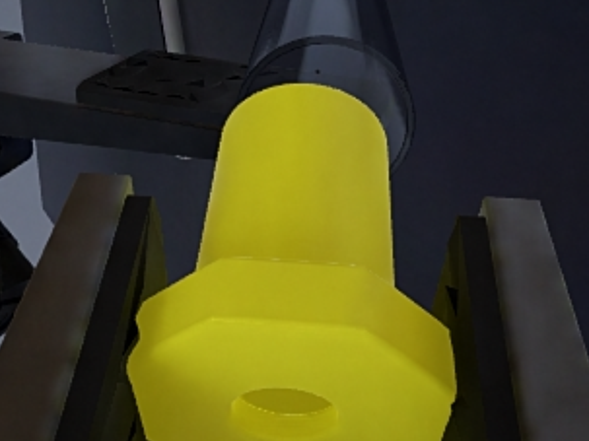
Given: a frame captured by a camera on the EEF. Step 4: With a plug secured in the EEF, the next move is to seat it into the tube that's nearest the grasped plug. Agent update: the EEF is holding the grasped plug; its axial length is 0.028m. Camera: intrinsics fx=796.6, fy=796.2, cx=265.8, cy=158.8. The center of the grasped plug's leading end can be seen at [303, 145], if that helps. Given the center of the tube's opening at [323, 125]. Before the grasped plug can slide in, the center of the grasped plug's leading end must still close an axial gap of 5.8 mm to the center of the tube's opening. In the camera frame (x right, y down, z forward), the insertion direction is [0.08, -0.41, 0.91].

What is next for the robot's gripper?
Tilt the plug's back end 20° closer to the camera, pivoting on its leading end. Shift the plug 1.9 mm right. Then guide it straight in.
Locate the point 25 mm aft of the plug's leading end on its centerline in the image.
[287, 374]
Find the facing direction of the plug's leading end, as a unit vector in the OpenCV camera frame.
[0.08, -0.70, 0.71]
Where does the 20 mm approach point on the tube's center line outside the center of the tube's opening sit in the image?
[321, 216]
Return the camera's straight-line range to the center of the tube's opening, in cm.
8.3 cm
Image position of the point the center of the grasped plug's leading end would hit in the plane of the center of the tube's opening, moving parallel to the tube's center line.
[305, 123]
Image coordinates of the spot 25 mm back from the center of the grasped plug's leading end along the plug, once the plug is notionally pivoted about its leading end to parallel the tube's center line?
[291, 288]
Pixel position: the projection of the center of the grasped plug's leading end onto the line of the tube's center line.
[323, 147]
